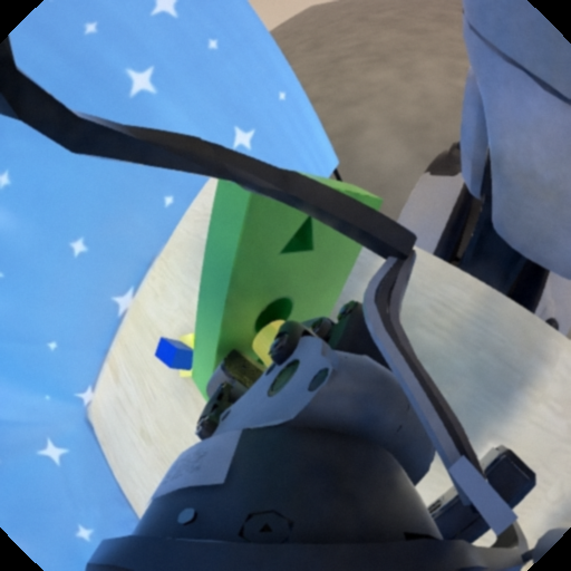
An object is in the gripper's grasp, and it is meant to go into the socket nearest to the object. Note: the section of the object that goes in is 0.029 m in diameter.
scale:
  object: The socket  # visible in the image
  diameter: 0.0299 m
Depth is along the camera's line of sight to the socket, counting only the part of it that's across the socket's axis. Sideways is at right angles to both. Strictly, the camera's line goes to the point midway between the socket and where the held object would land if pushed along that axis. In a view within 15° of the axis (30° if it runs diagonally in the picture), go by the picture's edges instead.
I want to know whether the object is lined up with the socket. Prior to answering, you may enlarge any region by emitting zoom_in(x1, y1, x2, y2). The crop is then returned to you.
zoom_in(220, 280, 340, 400)
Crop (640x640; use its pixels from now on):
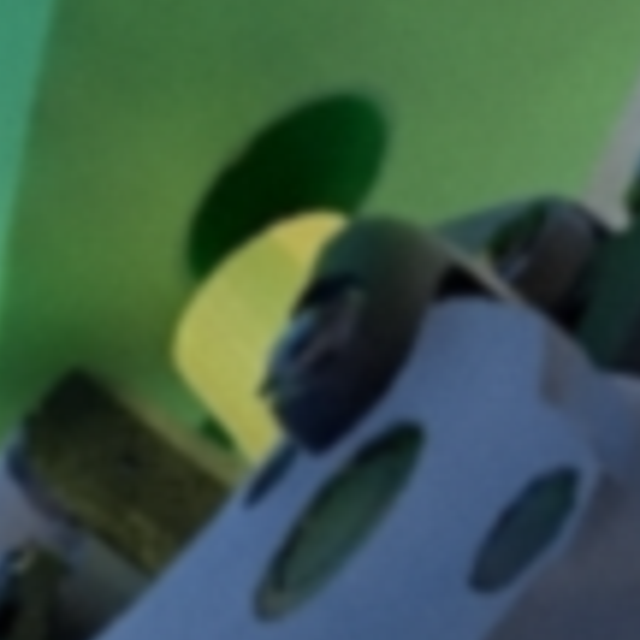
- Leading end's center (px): (268, 301)
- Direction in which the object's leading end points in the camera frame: [-0.62, -0.55, 0.56]
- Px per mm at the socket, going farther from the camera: 4.2
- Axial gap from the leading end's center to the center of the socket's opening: 1 mm
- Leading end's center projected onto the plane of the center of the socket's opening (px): (265, 297)
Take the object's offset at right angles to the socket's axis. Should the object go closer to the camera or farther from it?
Closer
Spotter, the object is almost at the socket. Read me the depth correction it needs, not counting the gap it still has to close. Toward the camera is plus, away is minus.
+14 mm
